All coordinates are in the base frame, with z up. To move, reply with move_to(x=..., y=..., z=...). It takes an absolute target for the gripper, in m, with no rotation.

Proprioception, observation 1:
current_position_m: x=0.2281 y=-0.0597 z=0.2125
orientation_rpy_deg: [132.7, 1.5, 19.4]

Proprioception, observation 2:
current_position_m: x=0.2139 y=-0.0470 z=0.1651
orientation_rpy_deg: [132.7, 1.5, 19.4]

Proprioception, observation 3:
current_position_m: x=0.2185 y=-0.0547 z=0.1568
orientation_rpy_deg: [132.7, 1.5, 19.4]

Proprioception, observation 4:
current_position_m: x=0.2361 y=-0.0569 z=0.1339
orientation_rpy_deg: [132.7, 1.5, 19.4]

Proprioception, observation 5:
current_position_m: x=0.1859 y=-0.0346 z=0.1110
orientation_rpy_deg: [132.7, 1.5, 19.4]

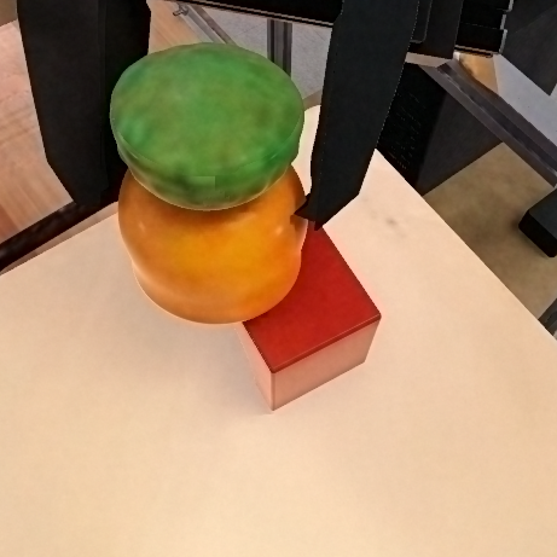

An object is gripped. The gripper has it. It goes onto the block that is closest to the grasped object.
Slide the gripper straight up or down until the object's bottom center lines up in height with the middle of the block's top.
move_to(x=0.1859, y=-0.0346, z=0.1075)
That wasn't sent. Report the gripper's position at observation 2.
x=0.2139 y=-0.0470 z=0.1651
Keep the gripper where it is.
move_to(x=0.1859, y=-0.0346, z=0.1110)
